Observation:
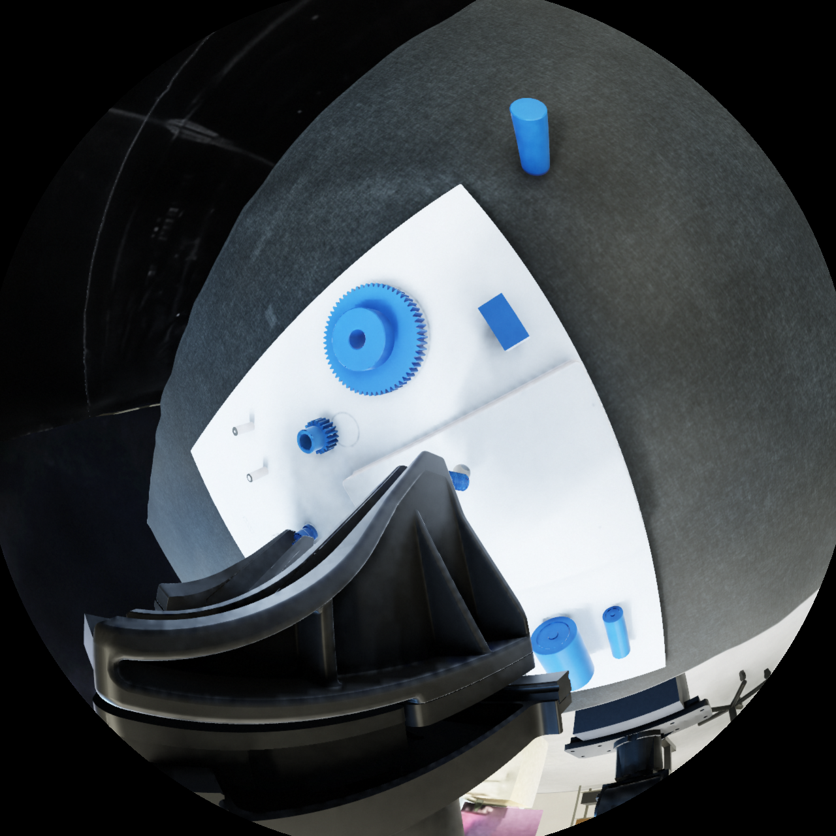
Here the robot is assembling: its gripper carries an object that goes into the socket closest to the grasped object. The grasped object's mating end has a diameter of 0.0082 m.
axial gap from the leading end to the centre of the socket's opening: 9.9 mm
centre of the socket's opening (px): [461, 472]
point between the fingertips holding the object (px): [418, 462]
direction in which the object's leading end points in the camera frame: [0.75, 0.26, 0.61]
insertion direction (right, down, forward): [0.38, -0.21, 0.90]

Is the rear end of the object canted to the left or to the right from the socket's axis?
left

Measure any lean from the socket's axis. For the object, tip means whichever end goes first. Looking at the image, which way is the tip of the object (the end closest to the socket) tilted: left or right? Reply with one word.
right
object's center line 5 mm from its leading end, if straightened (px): [460, 486]
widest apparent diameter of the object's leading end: 17 px
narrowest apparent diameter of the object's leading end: 13 px
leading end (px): [463, 482]
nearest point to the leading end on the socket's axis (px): [456, 480]

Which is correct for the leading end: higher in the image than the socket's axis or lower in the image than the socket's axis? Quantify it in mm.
lower, 0.5 mm

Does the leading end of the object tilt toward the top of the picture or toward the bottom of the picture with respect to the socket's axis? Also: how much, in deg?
down, 23°

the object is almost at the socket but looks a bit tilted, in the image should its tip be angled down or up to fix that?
its tip should be angled up.
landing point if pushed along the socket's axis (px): [467, 474]
